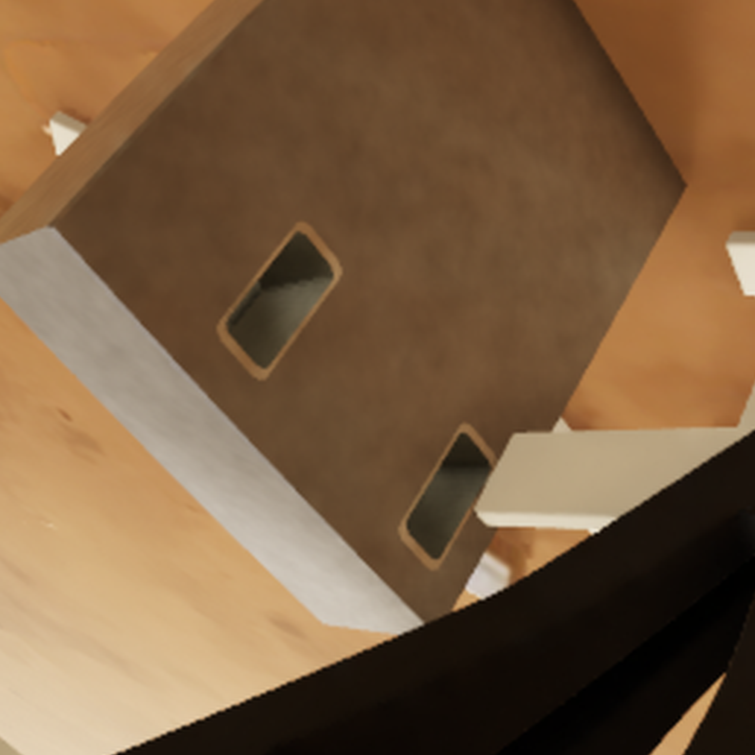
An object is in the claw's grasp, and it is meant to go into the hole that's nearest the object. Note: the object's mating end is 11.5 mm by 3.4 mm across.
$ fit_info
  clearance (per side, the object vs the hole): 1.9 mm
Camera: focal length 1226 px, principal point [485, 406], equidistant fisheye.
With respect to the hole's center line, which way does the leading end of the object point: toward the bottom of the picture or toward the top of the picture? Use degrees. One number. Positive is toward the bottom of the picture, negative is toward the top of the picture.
0
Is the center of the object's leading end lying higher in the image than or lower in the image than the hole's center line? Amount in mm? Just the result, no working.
higher, 2.0 mm
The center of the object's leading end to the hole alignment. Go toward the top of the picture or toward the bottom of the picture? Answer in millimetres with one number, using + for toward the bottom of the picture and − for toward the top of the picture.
2.0
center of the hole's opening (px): [449, 495]
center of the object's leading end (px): [499, 478]
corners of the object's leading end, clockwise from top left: [512, 430], [526, 448], [485, 528], [469, 509]
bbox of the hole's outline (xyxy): [402, 427, 493, 564]
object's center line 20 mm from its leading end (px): [641, 479]
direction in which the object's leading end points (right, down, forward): [-0.74, 0.03, 0.67]
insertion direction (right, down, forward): [-0.72, 0.04, 0.69]
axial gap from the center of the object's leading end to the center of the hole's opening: 8.3 mm
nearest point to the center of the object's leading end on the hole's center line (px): [500, 496]
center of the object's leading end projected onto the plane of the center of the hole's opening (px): [448, 478]
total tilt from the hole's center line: 1°
